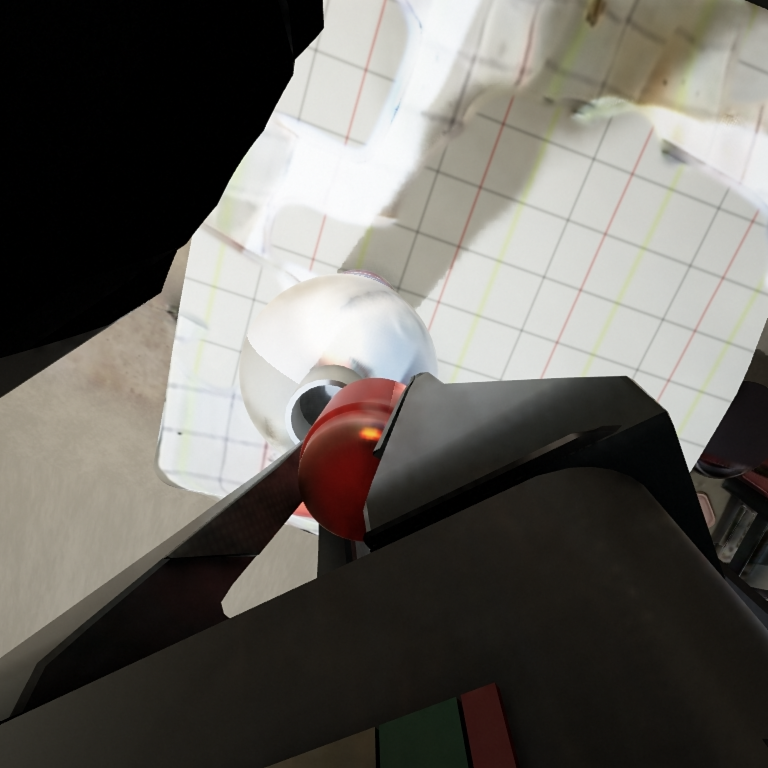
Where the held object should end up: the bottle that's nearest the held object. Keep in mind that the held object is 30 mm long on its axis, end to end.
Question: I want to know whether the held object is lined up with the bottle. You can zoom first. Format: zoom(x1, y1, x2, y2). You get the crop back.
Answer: zoom(280, 210, 630, 560)
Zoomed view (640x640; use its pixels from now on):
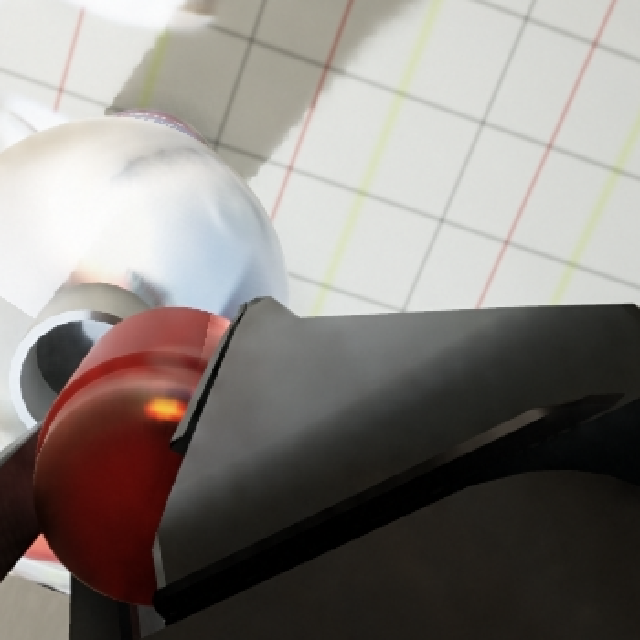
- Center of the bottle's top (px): (86, 383)
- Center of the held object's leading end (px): (179, 402)
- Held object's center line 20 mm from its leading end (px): (162, 465)
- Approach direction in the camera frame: [-0.01, -0.28, 0.96]
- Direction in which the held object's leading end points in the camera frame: [0.09, -0.26, 0.96]
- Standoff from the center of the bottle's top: 6 mm
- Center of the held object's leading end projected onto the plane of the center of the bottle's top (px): (179, 386)
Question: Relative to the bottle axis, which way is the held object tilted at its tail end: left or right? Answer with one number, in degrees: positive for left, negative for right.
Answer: +6
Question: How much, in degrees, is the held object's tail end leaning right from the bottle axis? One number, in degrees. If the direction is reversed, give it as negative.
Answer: -6
